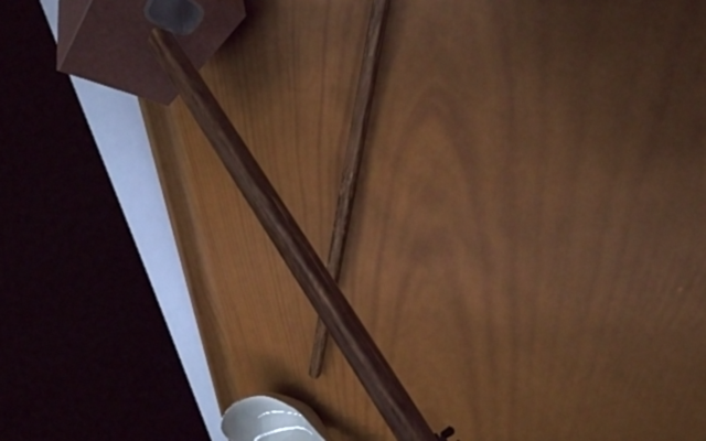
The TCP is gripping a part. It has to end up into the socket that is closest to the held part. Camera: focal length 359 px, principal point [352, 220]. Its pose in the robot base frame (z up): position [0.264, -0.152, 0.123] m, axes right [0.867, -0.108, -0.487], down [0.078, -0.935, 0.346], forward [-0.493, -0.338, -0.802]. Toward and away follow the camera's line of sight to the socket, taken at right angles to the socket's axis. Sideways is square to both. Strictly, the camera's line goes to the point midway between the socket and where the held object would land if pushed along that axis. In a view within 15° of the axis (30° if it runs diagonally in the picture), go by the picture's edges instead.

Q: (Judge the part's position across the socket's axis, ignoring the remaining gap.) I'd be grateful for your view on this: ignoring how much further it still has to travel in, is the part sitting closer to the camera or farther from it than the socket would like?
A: closer
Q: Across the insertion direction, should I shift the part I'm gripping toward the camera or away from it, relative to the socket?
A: I should shift it away from the camera.
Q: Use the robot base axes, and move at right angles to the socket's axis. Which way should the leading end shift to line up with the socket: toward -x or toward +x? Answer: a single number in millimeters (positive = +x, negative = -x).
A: 1.0
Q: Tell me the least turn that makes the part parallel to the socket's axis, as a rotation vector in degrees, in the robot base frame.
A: [-11, -13, -13]
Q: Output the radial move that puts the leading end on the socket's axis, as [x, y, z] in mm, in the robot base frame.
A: [1.0, -1.7, -4.0]
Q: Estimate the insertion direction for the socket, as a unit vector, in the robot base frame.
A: [-0.40, 0.80, -0.44]
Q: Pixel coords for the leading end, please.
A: [159, 37]
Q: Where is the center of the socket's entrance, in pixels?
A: [174, 13]
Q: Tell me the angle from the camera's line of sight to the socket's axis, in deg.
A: 42
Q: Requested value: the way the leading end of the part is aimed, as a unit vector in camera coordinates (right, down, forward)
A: [-0.56, -0.80, 0.22]
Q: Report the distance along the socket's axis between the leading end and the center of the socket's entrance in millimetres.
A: 11.0 mm
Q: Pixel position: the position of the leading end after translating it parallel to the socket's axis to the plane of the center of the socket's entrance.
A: [157, 4]
